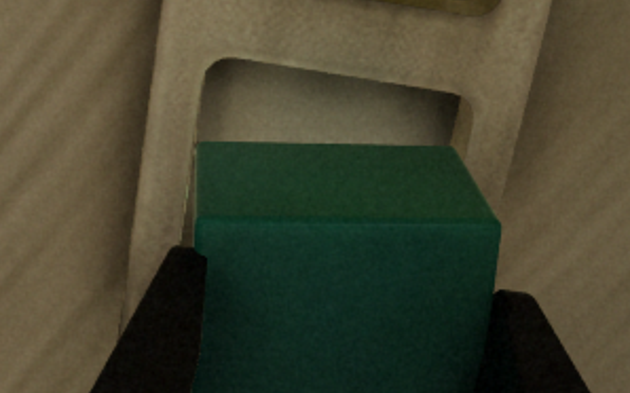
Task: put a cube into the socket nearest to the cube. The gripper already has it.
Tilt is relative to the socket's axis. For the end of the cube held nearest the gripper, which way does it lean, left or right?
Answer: right
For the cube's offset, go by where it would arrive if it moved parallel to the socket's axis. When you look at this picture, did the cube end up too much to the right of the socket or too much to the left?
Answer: left
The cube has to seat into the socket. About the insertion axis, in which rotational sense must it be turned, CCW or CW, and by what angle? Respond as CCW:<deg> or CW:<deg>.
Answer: CW:7
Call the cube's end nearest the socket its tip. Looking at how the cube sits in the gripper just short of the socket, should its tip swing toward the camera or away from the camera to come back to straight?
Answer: Its tip should swing 2° away from the camera.
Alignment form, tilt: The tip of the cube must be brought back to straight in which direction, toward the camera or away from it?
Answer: The tip must be brought back 2° away from the camera.
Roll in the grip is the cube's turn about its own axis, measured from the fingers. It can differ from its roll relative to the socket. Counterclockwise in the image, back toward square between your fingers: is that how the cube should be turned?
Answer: No
